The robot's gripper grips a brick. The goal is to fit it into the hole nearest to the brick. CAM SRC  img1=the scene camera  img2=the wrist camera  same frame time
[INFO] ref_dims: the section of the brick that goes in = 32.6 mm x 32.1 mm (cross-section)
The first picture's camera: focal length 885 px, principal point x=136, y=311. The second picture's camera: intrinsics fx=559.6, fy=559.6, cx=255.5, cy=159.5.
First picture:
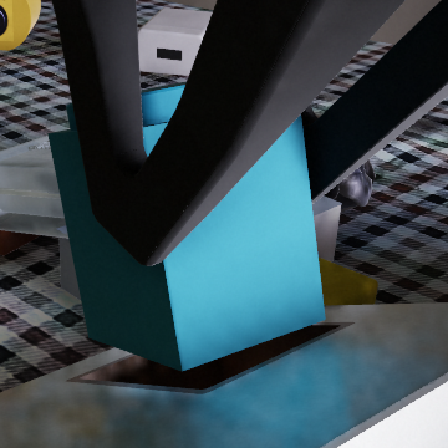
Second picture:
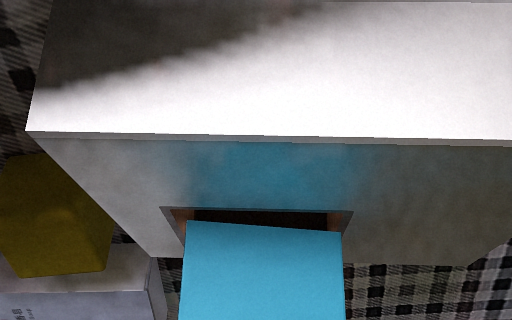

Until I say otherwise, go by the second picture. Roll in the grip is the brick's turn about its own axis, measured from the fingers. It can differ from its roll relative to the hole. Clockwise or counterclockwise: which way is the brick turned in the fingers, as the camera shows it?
clockwise
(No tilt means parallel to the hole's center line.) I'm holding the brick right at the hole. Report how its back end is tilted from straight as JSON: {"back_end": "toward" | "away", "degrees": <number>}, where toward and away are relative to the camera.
{"back_end": "toward", "degrees": 7}
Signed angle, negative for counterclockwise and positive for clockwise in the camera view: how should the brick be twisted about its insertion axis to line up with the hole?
-8°
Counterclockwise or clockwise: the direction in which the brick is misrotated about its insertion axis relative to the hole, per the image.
clockwise
